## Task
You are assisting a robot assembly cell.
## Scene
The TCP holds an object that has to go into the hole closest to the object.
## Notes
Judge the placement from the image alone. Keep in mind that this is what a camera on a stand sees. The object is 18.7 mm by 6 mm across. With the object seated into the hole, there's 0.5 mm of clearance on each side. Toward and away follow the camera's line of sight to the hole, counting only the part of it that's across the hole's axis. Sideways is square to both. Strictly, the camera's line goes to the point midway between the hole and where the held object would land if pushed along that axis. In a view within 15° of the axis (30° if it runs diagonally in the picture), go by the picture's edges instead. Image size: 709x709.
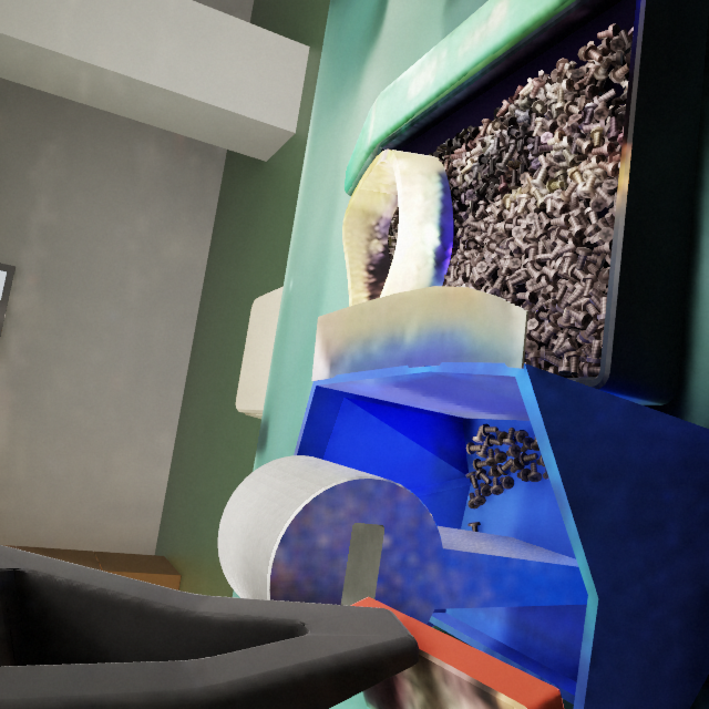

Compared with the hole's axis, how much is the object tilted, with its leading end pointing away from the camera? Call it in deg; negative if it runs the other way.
-2
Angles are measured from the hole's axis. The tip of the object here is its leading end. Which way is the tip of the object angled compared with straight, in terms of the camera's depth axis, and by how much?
Toward the camera, 2°
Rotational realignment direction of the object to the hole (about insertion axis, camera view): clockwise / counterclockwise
clockwise
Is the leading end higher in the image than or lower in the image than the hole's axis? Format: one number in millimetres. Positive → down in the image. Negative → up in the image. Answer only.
10.4
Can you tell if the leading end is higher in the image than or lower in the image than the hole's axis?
Lower
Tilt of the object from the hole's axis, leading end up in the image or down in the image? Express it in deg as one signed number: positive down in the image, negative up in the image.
4
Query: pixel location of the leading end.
(366, 650)
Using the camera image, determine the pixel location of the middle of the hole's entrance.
(361, 575)
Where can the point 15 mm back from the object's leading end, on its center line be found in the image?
(413, 679)
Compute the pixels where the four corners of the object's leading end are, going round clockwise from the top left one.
(340, 608), (368, 594), (392, 690), (364, 706)
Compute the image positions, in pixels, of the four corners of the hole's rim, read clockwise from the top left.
(353, 522), (385, 525), (370, 627), (337, 627)
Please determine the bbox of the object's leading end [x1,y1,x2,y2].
[340, 594, 392, 706]
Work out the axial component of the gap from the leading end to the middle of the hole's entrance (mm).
8.3
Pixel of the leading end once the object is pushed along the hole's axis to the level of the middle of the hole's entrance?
(347, 634)
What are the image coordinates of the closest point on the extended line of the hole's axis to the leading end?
(381, 587)
